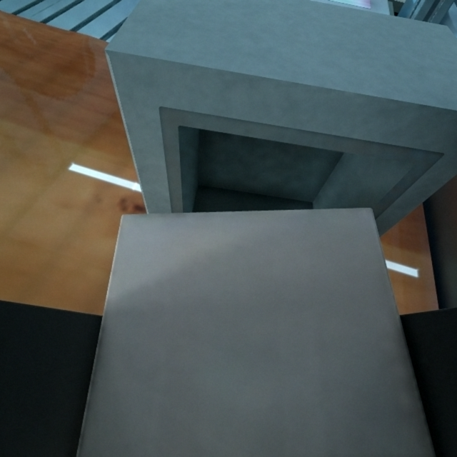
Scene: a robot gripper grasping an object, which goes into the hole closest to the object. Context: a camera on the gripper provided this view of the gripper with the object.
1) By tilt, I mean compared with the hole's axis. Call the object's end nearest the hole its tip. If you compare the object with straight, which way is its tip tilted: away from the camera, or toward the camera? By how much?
Toward the camera, 8 degrees

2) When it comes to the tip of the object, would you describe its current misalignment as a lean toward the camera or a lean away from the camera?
Toward

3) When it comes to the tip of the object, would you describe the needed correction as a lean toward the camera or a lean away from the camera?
Away

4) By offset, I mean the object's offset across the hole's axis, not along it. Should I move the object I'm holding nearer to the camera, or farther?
I should move it nearer.

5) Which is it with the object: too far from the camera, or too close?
Too far from the camera, 3.9 mm.

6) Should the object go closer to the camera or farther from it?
Closer

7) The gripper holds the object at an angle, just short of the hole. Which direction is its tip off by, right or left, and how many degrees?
Left, 5 degrees

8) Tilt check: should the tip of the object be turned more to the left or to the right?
right

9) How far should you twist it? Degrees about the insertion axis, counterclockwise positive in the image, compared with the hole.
-9

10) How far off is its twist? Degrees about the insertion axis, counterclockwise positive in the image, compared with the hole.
+9

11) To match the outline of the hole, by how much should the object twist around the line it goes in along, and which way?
Clockwise, 9°.

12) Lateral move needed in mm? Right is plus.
7.7 mm

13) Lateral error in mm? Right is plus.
-7.7 mm

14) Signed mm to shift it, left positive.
-7.7 mm
